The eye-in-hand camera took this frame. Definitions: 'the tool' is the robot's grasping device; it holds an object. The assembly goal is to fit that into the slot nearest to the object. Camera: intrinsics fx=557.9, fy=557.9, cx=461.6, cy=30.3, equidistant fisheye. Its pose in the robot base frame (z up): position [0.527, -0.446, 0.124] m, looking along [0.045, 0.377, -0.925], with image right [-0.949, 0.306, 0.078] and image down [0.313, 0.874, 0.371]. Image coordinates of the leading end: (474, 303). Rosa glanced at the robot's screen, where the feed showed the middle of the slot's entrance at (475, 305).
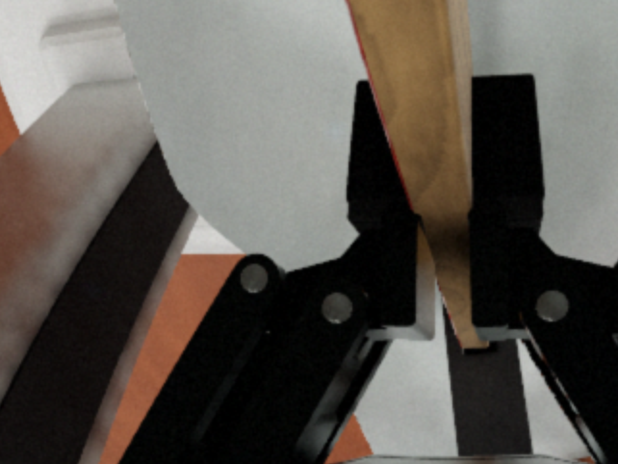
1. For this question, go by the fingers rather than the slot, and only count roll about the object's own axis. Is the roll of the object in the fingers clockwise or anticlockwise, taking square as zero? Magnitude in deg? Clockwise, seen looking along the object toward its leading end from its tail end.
clockwise, 1°

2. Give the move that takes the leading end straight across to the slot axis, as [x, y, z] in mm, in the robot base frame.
[0.0, 0.1, 0.2]

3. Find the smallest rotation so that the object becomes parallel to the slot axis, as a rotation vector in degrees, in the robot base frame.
[-3, 0, -1]

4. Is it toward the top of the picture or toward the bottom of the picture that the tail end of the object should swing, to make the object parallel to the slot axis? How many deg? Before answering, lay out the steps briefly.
Leading end at (474, 303)
50 mm back along its center line: (461, 229)
If it were straight, that would be at (467, 244)
The difference has a component of 15.4 px toward the top of the picture
At about 5.37 px/mm, that's 15.4 / 5.37 = 2.9 mm
Its tail end leans asin(2.9 / 50) = 3° that way, so its leading end points toward the bottom of the picture
So: down, 3°

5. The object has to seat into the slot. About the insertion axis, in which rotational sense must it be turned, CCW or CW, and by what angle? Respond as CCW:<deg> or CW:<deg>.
CCW:6

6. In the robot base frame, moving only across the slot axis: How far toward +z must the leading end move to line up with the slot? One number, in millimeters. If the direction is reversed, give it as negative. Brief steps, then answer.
Move to the right ≈ 0.1 mm, along [-0.96, 0.27, 0.10]
Move toward the bottom of the picture ≈ 0.3 mm, along [0.21, 0.43, 0.88]
z: 0.1 × 0.1 + 0.3 × 0.88 = 0.3 mm
So: 0.3

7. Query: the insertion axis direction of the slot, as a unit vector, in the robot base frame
[0.19, 0.86, -0.47]

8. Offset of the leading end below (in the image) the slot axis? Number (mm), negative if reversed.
-0.3

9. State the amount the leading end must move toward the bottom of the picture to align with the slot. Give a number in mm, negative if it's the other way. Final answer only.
0.3

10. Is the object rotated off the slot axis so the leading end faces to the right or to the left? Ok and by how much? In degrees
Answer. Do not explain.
right, 1°

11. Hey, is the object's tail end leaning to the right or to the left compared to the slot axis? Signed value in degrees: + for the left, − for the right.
1

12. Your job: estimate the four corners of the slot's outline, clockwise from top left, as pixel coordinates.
(452, 261), (486, 257), (499, 351), (462, 356)

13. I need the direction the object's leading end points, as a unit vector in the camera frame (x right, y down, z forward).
[0.06, 0.68, 0.73]

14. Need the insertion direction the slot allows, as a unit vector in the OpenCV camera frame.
[0.04, 0.64, 0.77]

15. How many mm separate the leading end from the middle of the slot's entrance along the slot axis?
Hard to tell from nearly end-on: roughly 0 to 14 mm. A side view would settle it.

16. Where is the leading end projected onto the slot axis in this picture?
(474, 304)

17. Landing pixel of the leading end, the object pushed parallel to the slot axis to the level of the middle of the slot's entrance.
(474, 304)

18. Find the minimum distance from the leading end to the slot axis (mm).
0.3 mm
